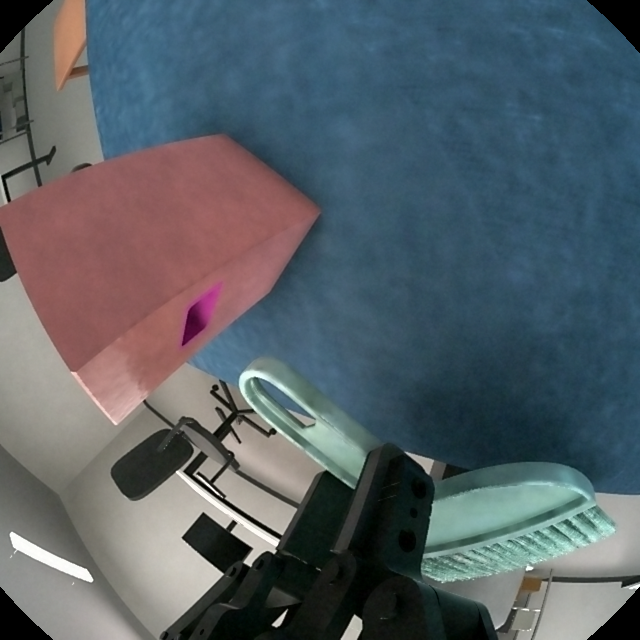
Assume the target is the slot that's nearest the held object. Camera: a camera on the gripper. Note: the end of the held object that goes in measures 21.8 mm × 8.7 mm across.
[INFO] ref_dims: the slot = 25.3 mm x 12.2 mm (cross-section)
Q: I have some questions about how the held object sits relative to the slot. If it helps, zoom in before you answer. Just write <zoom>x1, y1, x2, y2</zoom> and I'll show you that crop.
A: <zoom>90, 210, 400, 520</zoom>
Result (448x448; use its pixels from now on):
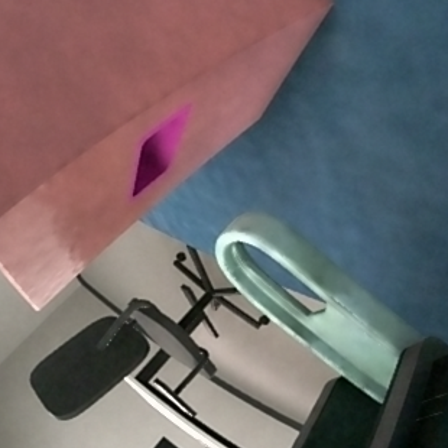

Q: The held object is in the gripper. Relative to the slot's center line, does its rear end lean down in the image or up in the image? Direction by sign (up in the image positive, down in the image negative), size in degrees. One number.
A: 1.3

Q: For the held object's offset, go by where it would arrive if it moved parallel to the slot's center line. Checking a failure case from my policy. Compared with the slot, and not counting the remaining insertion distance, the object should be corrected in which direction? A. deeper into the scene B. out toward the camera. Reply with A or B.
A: B

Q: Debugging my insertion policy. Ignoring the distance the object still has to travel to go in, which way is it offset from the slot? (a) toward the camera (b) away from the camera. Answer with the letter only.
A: b

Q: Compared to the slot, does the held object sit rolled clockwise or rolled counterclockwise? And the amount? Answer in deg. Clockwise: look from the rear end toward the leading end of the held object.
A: clockwise, 12.0 degrees

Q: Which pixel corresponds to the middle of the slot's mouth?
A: [156, 157]

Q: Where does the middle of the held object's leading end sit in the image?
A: [226, 227]

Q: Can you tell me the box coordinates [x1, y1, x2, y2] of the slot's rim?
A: [132, 109, 187, 198]

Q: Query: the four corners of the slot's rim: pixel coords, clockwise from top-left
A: [142, 141], [187, 109], [167, 169], [132, 198]

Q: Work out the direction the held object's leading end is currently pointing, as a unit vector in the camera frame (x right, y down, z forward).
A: [-0.75, -0.66, -0.02]

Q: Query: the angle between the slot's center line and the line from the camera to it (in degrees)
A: 73.3 degrees

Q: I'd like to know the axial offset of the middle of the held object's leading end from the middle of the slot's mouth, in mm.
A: 21.0 mm

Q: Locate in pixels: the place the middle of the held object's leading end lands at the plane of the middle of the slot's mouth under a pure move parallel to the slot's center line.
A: [161, 163]

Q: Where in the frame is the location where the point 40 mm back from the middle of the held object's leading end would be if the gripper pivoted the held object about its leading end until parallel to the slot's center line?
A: [357, 341]
